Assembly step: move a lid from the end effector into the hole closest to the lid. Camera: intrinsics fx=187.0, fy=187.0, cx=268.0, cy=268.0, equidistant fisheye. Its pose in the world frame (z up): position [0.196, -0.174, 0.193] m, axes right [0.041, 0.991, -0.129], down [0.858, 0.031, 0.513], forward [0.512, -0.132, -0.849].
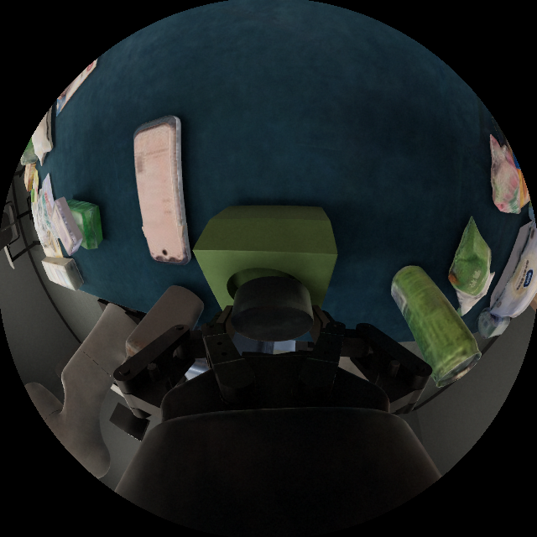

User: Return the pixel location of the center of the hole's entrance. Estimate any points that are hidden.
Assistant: (266, 294)
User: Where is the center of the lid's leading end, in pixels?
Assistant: (272, 300)
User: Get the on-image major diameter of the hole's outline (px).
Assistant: 80 px
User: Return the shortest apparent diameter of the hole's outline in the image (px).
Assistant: 44 px
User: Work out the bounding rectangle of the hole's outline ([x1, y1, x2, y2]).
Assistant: [226, 267, 306, 313]
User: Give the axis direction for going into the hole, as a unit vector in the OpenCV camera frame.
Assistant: [0.11, -0.75, 0.65]
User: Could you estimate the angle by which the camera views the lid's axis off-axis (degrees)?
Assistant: 56.3 deg
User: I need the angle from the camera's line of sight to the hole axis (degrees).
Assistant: 57.2 deg
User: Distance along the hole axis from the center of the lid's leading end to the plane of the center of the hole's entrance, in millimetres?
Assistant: 6.0 mm
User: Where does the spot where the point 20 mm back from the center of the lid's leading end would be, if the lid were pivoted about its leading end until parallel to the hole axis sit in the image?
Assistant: (269, 322)
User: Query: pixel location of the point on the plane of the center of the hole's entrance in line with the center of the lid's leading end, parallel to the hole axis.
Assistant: (273, 294)
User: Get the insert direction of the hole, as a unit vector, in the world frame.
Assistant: [-0.30, 0.00, -0.95]
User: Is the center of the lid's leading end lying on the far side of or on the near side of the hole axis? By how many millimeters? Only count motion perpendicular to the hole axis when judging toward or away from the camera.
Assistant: Near side, 1.2 mm
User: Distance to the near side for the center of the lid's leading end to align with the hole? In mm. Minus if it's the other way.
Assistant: -1.2
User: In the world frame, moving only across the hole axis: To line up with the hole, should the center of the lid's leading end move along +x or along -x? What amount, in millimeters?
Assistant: +x, 0.3 mm
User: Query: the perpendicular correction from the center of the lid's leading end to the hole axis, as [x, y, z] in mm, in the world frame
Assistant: [0.3, -5.9, -0.1]
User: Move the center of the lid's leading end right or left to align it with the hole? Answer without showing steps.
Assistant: Left
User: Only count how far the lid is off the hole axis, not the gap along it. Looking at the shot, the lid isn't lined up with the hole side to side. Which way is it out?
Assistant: Right
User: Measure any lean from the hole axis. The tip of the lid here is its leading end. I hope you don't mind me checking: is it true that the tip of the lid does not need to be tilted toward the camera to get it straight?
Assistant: No
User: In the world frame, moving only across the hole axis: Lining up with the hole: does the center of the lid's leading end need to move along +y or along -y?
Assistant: -y
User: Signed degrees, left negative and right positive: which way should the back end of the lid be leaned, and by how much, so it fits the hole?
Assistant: -5.9°
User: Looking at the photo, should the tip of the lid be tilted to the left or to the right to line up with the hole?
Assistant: To the right.
